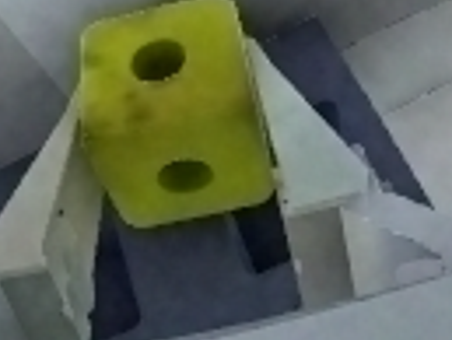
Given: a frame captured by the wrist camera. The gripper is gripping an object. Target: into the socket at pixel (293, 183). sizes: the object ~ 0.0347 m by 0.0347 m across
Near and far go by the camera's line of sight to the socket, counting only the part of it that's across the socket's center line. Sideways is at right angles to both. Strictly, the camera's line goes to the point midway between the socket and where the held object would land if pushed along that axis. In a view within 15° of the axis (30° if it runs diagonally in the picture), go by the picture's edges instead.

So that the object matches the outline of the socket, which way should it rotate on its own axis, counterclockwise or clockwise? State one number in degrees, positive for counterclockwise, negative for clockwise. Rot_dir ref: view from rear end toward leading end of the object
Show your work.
Across its leading end, its midline runs from [125, 172] to [266, 142]
Matched to the socket, that would run from [127, 183] to [262, 131]
So it's rolled about 11° clockwise
So: +11
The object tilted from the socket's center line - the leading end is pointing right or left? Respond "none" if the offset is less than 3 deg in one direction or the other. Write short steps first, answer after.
Leading end at [195, 158]
30 mm back along its center line: [163, 75]
If it were straight, that would be at [147, 83]
The difference has a component of 17.8 px right
At about 4.86 px/mm, that's 17.8 / 4.86 = 3.7 mm
Its rear end leans asin(3.7 / 30) = 7° that way, so its leading end points left
So: Left
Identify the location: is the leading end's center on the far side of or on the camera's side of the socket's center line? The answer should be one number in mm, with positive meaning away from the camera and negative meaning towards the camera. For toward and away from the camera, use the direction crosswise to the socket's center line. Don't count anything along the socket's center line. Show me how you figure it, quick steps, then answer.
Leading end at [195, 158], socket at [293, 183]
Gap along the axis ≈ 9.1 mm
Pushed straight in, it lands at [207, 177]
Its miss has a component of 47.1 px away from the camera
Scale that way ≈ 3.47 px/mm
Offset = 47.1 / 3.47 = 13.6 mm
So: +13.6
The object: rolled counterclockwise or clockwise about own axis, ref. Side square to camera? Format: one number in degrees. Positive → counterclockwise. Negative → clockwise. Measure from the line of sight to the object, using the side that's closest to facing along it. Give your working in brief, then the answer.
Across its leading end, its midline runs from [125, 172] to [266, 142]
Square to the camera, that would run from [127, 183] to [262, 132]
So it's rolled about 11° clockwise
So: -11
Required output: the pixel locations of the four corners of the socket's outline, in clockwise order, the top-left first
[201, 159], [331, 96], [395, 209], [248, 279]
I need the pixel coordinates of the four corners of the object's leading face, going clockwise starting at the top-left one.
[123, 118], [255, 88], [278, 203], [128, 233]
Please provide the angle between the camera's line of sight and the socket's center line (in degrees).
32 deg
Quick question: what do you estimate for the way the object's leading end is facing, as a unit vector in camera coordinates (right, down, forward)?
[0.26, 0.66, 0.70]
